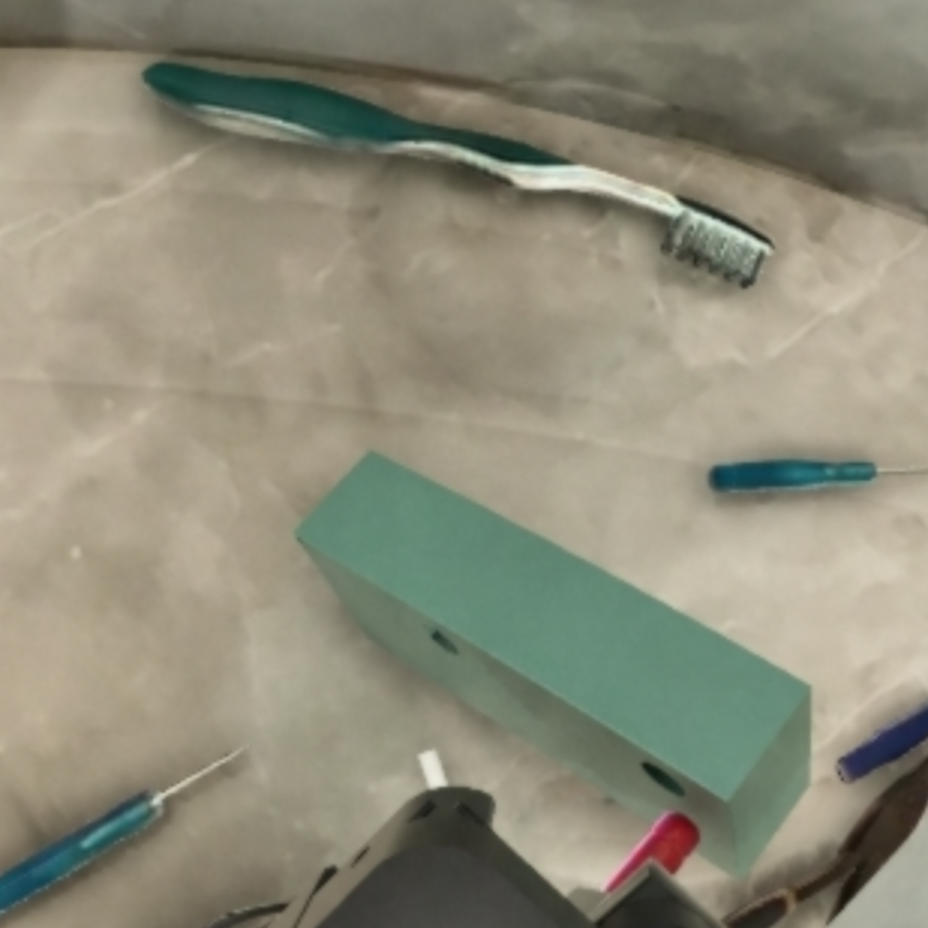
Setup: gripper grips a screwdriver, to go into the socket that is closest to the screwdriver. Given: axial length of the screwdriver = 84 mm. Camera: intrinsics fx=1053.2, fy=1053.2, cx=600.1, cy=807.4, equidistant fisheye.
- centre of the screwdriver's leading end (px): [689, 818]
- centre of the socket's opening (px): [663, 779]
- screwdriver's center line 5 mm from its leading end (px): [671, 840]
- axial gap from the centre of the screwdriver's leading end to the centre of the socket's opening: 2.4 mm
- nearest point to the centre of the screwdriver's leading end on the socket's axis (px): [655, 789]
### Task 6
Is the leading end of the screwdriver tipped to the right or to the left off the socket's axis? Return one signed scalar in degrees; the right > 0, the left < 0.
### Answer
2.3
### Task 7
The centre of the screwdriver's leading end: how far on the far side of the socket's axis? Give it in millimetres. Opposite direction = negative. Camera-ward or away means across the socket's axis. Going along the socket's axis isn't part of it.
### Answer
2.1
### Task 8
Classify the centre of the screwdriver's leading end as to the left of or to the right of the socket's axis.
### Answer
right
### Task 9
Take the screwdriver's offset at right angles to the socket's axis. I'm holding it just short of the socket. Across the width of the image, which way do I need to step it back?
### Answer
To the left.
